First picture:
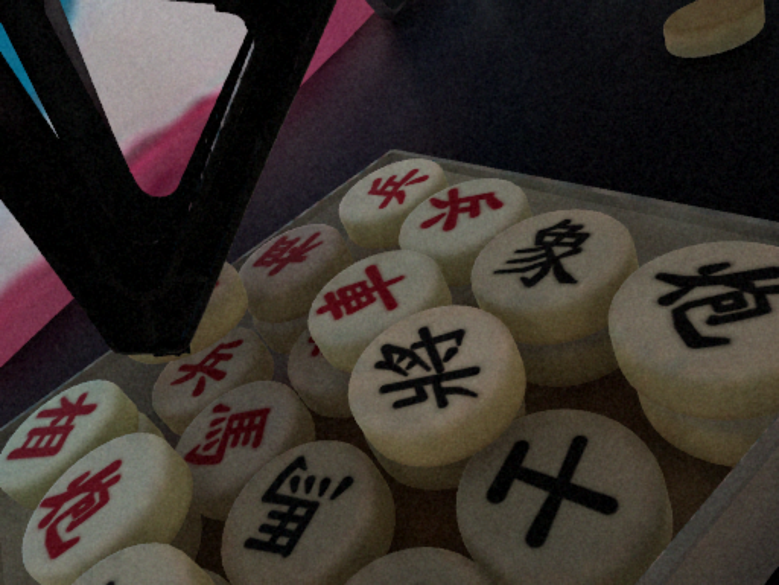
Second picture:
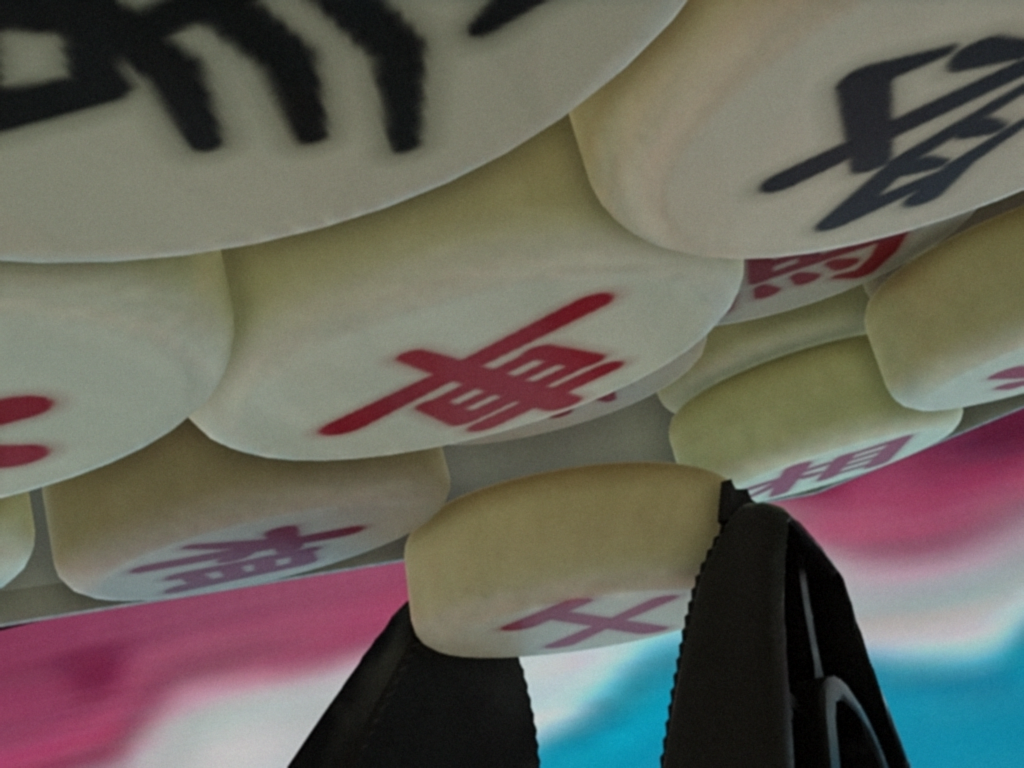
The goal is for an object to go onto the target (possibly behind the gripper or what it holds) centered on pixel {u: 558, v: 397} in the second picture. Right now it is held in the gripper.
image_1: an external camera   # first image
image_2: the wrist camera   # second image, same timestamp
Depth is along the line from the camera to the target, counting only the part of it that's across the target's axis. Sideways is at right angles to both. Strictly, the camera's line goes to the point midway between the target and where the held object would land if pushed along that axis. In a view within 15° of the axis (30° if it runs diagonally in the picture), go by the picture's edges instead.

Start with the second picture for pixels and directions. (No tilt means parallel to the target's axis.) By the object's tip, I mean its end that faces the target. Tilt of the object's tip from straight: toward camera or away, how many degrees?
Away, 6°

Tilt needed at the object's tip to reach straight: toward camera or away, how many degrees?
Toward, 6°

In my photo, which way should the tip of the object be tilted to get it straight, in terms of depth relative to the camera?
Toward the camera

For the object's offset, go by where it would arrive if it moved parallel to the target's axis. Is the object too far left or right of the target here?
left

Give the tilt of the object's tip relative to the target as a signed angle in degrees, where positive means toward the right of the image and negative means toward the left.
+6°

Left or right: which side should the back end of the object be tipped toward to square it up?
Right

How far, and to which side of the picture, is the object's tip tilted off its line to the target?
6° to the right

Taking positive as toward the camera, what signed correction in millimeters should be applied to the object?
-2.9 mm
